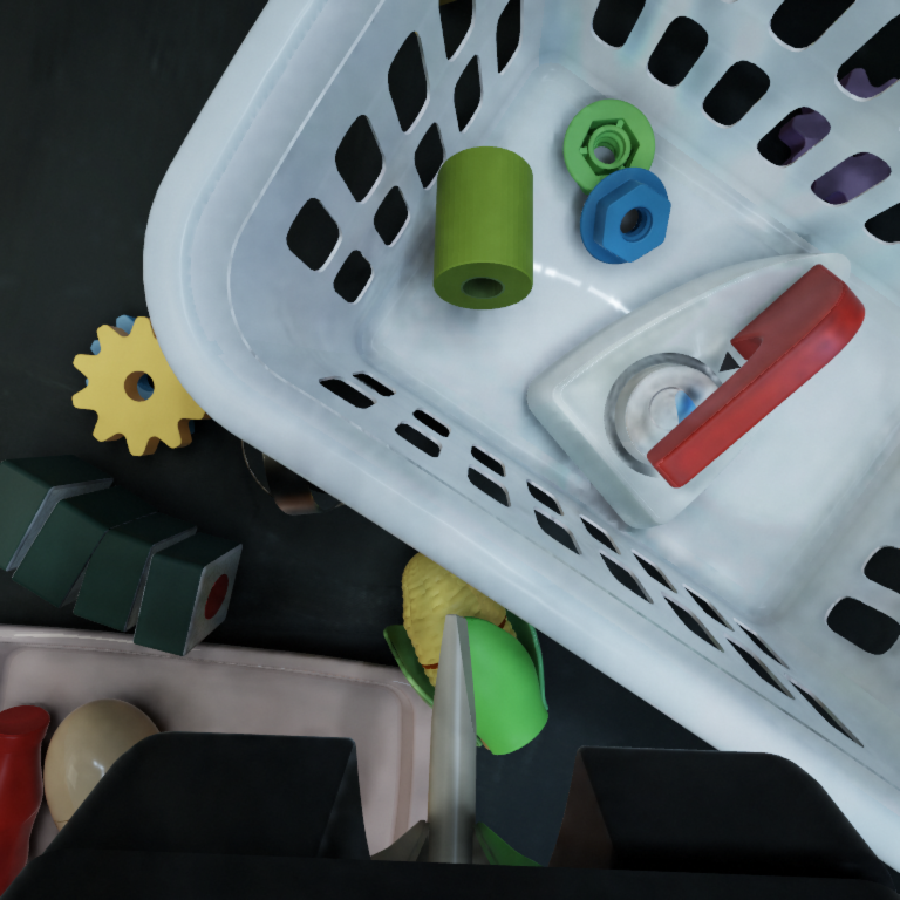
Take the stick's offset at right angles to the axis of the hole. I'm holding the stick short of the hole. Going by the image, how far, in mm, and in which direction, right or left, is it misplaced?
6 mm, left
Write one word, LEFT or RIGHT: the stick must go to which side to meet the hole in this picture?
RIGHT
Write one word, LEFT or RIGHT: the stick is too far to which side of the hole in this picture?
LEFT
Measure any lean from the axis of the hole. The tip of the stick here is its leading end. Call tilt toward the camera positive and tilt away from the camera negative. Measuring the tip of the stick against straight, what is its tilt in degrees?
-12°
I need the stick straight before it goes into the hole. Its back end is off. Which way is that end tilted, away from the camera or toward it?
Toward the camera.
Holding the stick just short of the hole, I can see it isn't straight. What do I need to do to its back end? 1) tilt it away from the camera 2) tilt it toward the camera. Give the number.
1
